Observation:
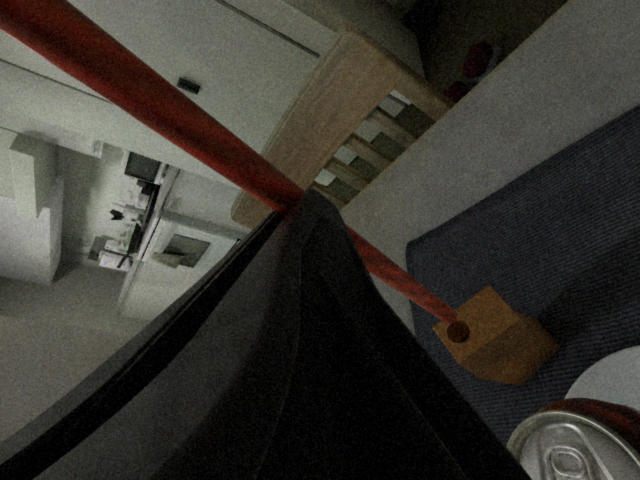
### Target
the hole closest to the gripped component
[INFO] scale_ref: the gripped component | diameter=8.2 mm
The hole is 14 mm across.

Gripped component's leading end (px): (449, 316)
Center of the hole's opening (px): (458, 331)
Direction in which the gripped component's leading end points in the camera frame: [0.53, 0.35, 0.78]
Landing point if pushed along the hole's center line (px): (467, 333)
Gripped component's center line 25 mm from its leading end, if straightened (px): (434, 301)

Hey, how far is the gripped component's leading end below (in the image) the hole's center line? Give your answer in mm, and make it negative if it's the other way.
2.1

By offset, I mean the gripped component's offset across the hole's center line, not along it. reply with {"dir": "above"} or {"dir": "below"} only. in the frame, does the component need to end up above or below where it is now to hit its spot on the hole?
{"dir": "above"}

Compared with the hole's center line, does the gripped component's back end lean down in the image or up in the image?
Down

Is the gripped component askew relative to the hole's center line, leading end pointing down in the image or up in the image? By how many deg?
6 degrees up

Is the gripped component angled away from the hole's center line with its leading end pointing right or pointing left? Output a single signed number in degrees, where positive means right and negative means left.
-1

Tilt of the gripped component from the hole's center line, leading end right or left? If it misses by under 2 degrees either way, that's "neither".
neither
